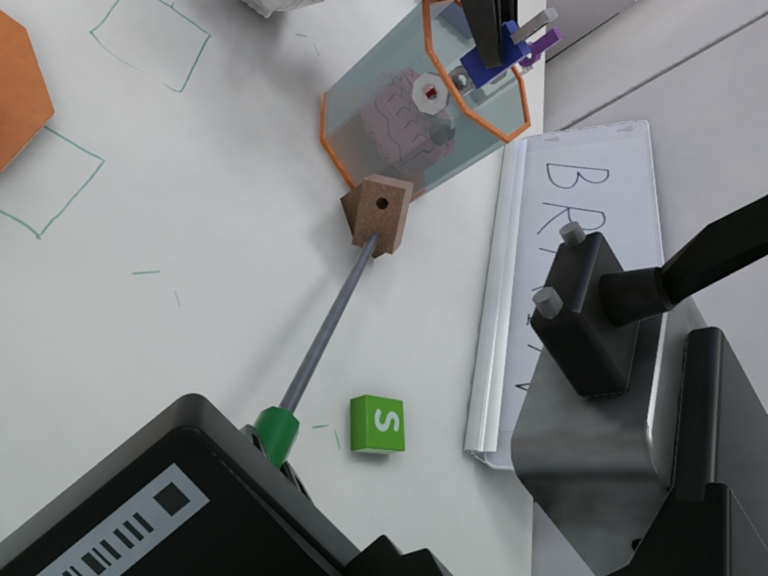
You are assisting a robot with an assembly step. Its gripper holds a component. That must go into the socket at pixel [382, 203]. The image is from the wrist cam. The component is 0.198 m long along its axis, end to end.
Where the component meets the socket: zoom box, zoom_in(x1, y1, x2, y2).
zoom_in(310, 170, 430, 290)
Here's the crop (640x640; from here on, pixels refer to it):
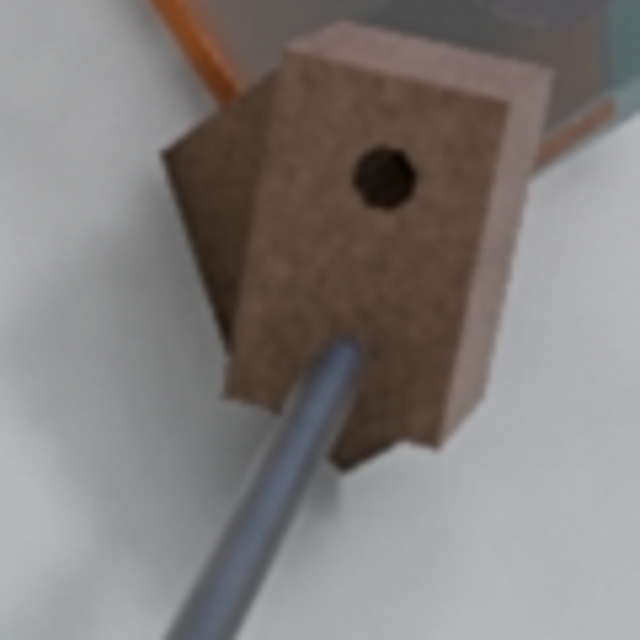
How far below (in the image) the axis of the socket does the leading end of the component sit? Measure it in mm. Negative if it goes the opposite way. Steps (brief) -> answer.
Leading end at [351, 342], socket at [384, 178]
Gap along the axis ≈ 0.6 mm
Pushed straight in, it lands at [352, 341]
Its miss has a component of 164.0 px down in the image
Scale that way ≈ 8.92 px/mm
Offset = 164.0 / 8.92 = 18.4 mm
=> 18.4
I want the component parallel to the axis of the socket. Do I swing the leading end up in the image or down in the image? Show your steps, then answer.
Leading end at [351, 342]
50 mm back along its center line: [235, 569]
If it were straight, that would be at [231, 448]
The difference has a component of 125.0 px down in the image
At about 9.94 px/mm, that's 125.0 / 9.94 = 12.6 mm
Its rear end leans asin(12.6 / 50) = 15° that way, so its leading end points up in the image
=> Down
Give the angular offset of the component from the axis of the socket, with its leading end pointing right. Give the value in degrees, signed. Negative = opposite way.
0
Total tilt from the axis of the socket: 15°
